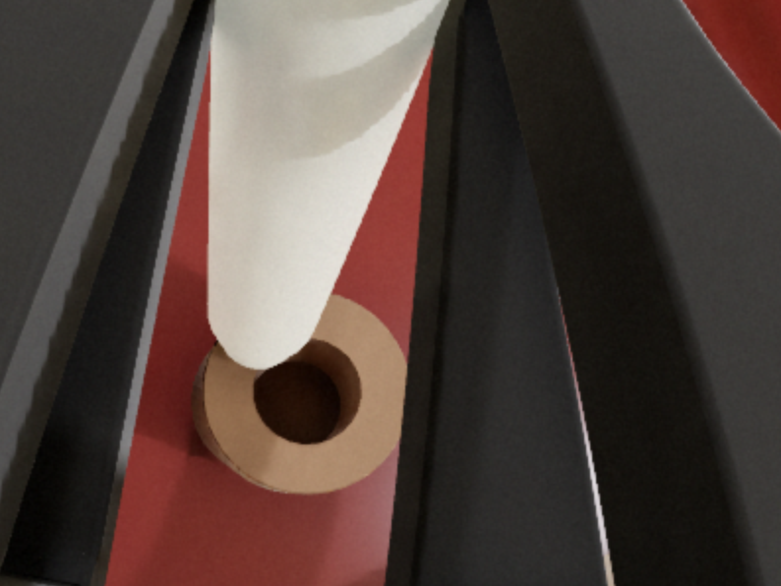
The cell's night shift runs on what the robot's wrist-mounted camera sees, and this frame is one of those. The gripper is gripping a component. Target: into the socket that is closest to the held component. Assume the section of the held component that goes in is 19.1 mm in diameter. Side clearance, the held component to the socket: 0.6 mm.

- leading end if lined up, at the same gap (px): (308, 389)
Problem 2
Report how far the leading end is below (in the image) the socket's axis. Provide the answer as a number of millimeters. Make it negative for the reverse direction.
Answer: -11
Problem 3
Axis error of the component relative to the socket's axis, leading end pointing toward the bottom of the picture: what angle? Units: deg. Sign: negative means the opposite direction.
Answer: 6
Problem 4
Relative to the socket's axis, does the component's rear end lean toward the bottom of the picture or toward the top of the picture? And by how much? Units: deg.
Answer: up, 6°
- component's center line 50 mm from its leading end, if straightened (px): (271, 272)
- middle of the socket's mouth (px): (307, 391)
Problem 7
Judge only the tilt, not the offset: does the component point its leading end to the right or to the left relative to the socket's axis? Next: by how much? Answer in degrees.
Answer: left, 1°
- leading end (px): (258, 331)
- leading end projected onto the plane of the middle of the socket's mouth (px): (257, 332)
